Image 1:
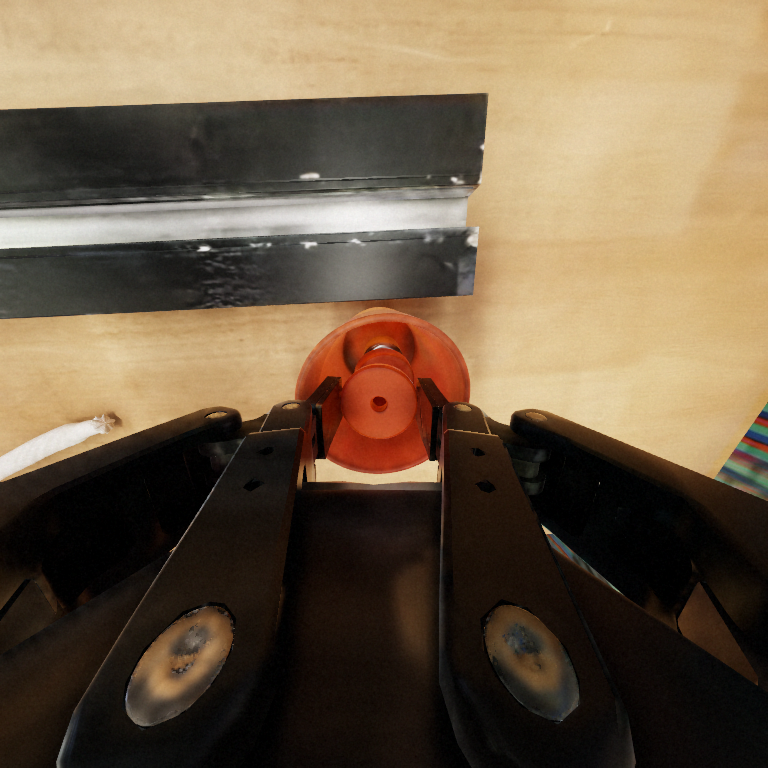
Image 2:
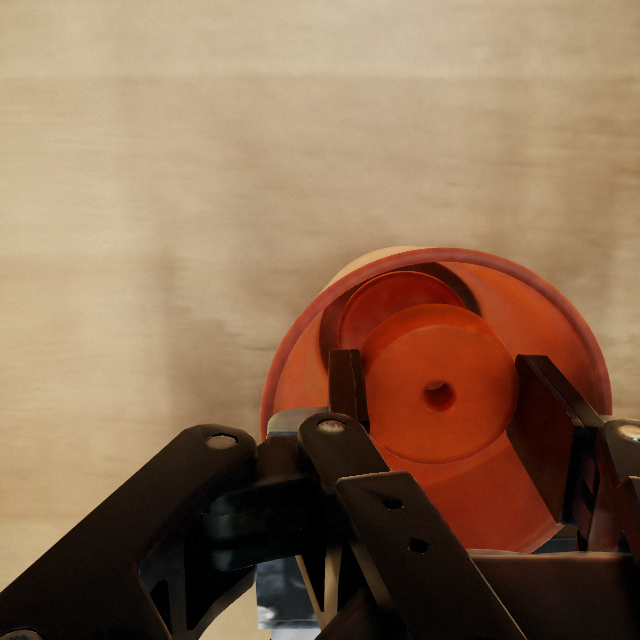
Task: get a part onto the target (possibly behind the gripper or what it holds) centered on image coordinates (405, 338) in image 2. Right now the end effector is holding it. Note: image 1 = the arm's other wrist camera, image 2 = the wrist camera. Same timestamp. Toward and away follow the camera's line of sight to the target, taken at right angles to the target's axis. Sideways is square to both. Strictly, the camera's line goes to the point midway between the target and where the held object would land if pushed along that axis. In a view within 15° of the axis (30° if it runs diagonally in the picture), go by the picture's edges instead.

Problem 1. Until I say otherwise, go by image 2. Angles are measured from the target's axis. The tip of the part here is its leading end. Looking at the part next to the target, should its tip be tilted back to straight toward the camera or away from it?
Its tip should be tilted back away from the camera.

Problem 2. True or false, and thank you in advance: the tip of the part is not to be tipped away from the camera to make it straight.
False

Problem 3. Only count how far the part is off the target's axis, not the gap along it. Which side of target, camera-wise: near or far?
Far.

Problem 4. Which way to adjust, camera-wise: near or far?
Near.

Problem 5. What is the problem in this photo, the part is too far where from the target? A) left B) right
B
